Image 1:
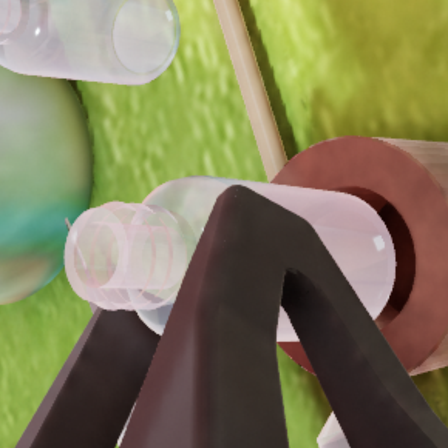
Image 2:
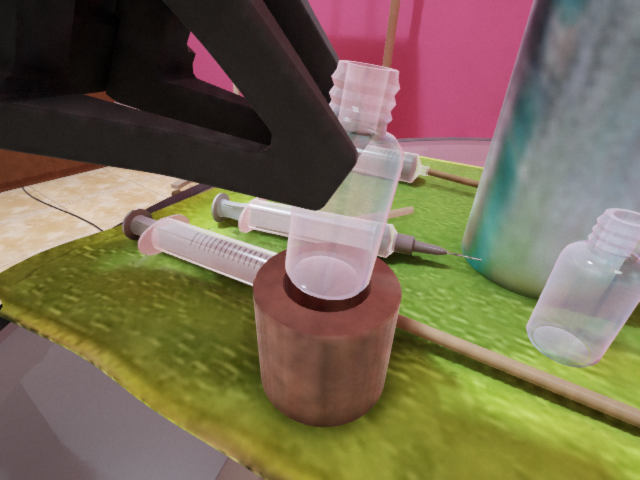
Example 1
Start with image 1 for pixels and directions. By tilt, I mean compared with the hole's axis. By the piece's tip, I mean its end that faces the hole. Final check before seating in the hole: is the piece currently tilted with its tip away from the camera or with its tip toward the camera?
It is tilted with its tip 5° toward the camera.
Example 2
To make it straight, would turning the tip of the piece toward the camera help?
No
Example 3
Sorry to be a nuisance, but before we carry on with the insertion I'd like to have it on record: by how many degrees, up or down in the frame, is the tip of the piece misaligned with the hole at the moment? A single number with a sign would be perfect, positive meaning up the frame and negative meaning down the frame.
-5°
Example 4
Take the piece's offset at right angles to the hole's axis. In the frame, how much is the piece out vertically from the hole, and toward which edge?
0.6 mm, toward the bottom edge
